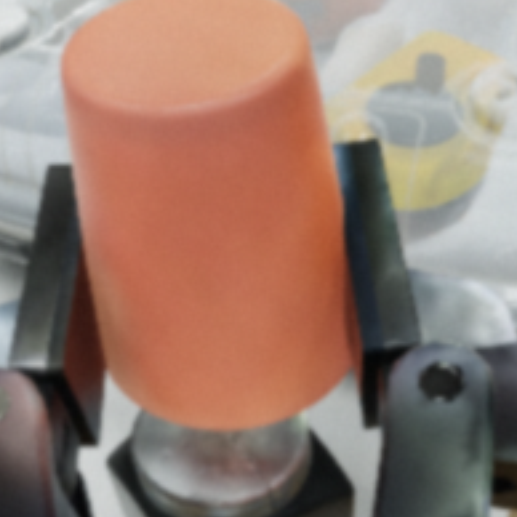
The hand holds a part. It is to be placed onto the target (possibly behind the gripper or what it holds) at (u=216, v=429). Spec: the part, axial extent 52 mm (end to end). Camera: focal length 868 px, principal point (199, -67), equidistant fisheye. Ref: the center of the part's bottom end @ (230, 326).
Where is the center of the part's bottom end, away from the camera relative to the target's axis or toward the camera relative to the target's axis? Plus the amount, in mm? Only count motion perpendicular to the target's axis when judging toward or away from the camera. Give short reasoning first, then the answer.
Bottom at (230, 326), target at (216, 429)
Gap along the axis ≈ 23.9 mm
Pushed straight on, it lands at (242, 413)
Its miss has a component of 12.3 px away from the camera
Scale that way ≈ 4.6 px/mm
Offset = 12.3 / 4.6 = 2.7 mm
=> Away, 2.7 mm
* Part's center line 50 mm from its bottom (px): (183, 52)
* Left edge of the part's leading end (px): (98, 345)
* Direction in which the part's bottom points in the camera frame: [0.13, 0.91, 0.39]
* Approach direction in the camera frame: [0.11, 0.91, 0.39]
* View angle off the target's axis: 34 degrees
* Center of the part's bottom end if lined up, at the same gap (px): (201, 344)
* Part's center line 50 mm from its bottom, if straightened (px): (193, 53)
